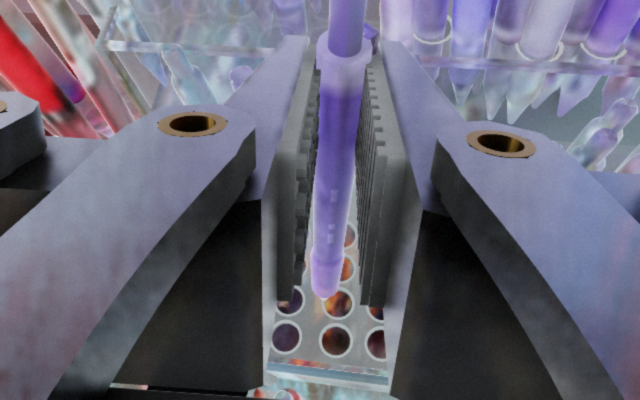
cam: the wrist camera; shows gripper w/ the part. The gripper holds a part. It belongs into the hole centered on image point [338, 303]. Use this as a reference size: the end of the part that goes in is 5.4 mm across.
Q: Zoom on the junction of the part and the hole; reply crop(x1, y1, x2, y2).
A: crop(280, 250, 380, 350)
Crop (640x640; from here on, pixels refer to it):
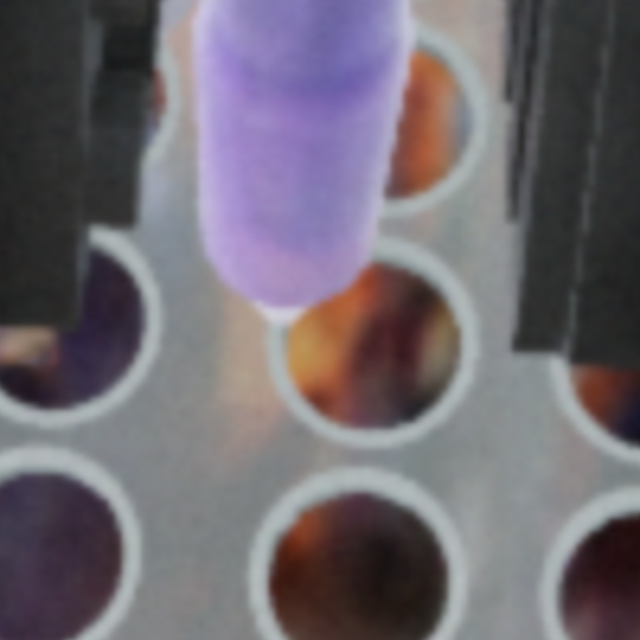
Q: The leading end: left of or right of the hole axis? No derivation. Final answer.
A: Left
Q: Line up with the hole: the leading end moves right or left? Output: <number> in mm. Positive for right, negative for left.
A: 5.6
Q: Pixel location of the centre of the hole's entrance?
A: (372, 340)
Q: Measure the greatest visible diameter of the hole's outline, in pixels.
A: 180
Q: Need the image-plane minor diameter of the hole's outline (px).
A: 177
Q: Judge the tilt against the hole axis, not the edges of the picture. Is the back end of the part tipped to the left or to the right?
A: right
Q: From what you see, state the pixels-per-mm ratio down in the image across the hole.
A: 15.5
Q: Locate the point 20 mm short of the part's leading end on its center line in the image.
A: (290, 200)
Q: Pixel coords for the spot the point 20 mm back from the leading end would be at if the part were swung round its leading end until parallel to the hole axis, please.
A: (258, 237)
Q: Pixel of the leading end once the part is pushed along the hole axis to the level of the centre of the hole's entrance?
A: (285, 330)
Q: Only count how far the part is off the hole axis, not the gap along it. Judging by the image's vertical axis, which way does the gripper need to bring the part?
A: Down
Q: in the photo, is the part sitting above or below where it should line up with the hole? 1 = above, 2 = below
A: 1
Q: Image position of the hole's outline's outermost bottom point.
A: (373, 430)
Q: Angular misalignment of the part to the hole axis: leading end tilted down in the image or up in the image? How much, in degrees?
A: 6.4° down
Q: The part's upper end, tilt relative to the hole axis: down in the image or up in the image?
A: Up
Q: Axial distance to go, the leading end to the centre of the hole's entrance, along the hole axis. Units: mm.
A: Unclear from nearly end-on: roughly 0 to 9 mm. A look from the side would help.
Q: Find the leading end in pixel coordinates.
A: (281, 315)
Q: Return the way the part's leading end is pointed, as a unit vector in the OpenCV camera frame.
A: [-0.02, 0.51, 0.86]
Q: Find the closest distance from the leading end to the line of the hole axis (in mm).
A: 5.7
